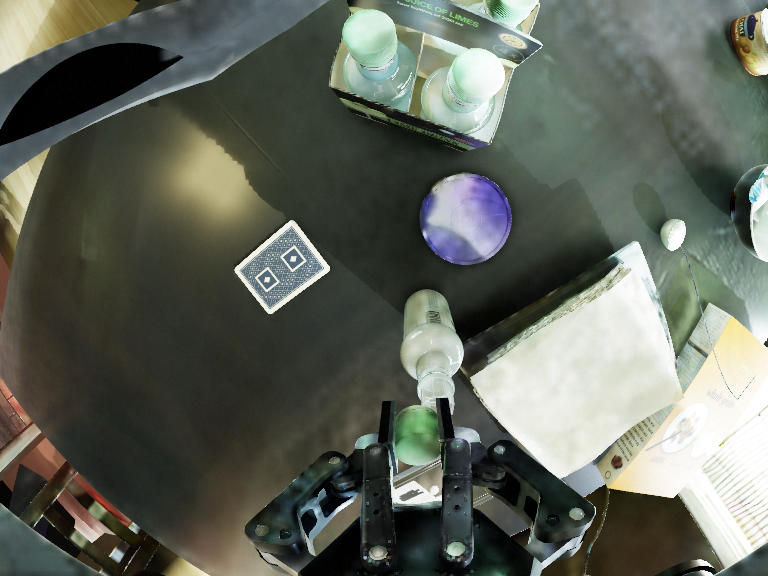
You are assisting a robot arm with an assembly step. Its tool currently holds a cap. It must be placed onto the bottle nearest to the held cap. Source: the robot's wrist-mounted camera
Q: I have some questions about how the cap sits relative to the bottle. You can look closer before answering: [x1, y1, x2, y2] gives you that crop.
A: [330, 350, 470, 490]
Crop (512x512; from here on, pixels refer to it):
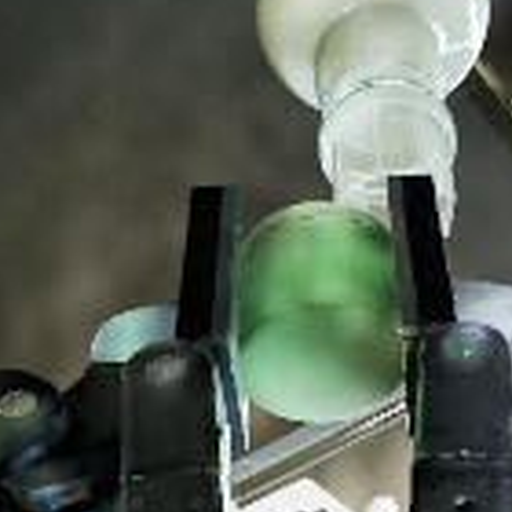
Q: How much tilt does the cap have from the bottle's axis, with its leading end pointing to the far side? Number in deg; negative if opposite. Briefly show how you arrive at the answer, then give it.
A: If it were straight, the cap would be seen about 41° from end-on
It's seen about 41° from end-on
Its tail end leans 41 - 41 = 0°
=> 0
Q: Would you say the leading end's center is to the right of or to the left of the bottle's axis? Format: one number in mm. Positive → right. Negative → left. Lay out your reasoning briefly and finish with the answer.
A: Leading end at (318, 264), bottle at (394, 214)
Gap along the axis ≈ 16.0 mm
Pushed straight on, it lands at (317, 201)
Its miss has a component of 76.2 px left
Scale that way ≈ 6.09 px/mm
Offset = 76.2 / 6.09 = 12.5 mm
=> -12.5
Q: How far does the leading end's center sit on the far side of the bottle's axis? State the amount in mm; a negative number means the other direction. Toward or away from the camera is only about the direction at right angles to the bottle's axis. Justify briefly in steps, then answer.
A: Leading end at (318, 264), bottle at (394, 214)
Gap along the axis ≈ 16.0 mm
Pushed straight on, it lands at (317, 201)
Its miss has a component of 19.0 px to the near side
Scale that way ≈ 4.7 px/mm
Offset = 19.0 / 4.7 = 4.0 mm
=> -4.0
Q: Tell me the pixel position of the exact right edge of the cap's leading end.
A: (400, 258)
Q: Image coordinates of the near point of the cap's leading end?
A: (313, 201)
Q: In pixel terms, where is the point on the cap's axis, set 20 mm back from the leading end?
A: (320, 353)
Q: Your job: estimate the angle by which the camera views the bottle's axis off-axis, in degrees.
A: 39°
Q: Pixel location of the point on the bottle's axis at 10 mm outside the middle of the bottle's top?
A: (398, 253)
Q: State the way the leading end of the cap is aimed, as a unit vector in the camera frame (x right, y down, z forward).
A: [0.06, -0.33, 0.94]
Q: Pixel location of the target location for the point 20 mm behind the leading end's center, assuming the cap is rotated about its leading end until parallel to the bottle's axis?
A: (320, 353)
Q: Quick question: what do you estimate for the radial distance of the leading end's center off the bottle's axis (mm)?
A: 13.1 mm
